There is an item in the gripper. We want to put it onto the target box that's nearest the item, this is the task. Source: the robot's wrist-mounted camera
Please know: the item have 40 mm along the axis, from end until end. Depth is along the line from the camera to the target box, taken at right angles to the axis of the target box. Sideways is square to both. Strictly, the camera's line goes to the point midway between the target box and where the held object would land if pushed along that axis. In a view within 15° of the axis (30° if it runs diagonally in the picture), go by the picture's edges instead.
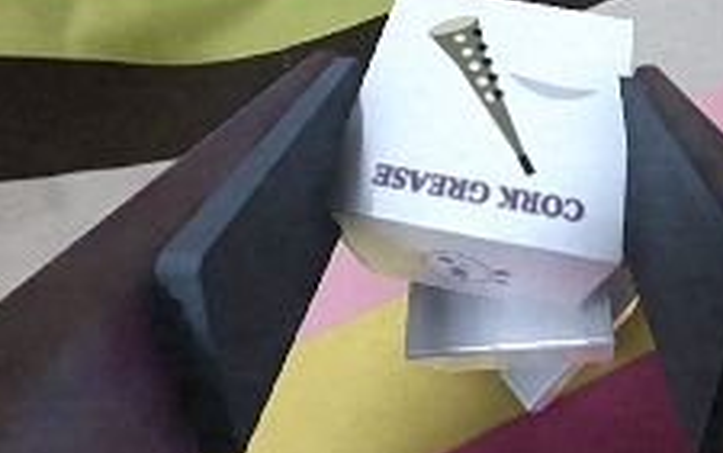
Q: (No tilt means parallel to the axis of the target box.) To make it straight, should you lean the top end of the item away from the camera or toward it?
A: away
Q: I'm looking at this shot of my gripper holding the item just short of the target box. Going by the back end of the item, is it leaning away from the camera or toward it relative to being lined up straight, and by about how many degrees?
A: Toward the camera, 5°
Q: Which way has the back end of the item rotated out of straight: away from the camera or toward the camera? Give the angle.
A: Toward the camera, 5°
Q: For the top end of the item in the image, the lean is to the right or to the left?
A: right
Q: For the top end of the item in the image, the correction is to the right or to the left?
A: left
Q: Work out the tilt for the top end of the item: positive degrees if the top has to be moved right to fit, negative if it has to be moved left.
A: -10°
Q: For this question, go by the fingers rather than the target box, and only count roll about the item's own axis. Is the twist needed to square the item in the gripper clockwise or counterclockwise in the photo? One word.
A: counterclockwise
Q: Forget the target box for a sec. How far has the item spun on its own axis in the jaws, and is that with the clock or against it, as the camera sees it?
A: 9 degrees with the clock
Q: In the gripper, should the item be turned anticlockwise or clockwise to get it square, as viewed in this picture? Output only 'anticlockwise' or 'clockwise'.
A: anticlockwise
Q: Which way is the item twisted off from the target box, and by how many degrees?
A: Clockwise, 13°
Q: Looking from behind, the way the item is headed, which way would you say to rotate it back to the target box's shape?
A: Counterclockwise.
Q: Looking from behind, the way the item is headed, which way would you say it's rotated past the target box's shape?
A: Clockwise.
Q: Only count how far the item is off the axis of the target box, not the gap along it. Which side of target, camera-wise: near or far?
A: Far.
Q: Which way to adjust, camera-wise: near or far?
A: Near.
